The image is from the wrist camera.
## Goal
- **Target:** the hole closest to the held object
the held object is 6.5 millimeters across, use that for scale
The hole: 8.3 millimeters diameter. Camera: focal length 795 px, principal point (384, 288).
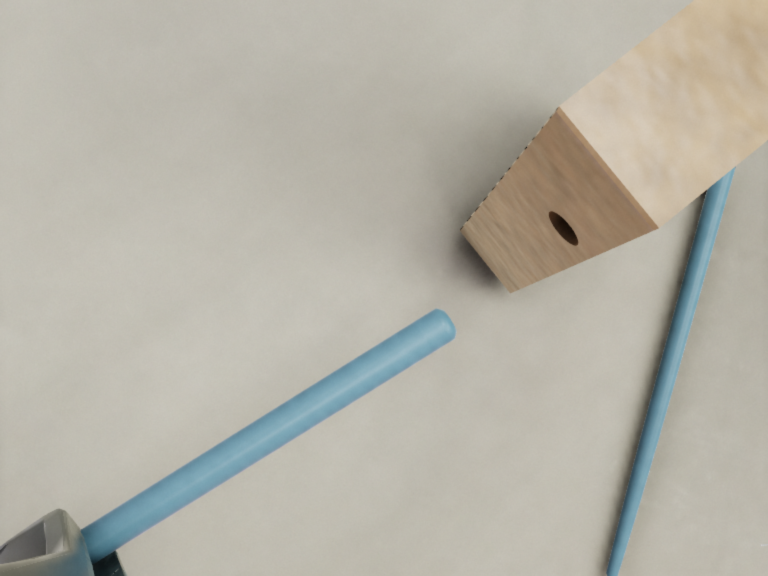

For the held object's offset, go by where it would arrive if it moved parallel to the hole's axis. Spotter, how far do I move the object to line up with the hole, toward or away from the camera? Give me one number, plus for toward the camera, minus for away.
-6.8 mm
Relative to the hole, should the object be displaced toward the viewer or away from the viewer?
Away from the viewer
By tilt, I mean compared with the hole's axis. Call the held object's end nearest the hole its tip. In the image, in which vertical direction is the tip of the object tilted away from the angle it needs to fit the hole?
Down
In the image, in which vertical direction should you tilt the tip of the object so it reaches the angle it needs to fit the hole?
Up
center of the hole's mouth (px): (563, 228)
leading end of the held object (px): (449, 320)
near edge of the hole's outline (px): (568, 224)
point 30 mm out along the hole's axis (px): (442, 325)
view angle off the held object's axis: 82.2°
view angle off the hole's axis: 72.5°
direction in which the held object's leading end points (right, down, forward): [0.85, -0.52, 0.09]
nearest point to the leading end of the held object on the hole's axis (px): (445, 322)
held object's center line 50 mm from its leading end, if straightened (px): (228, 497)
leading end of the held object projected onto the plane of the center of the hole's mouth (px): (572, 222)
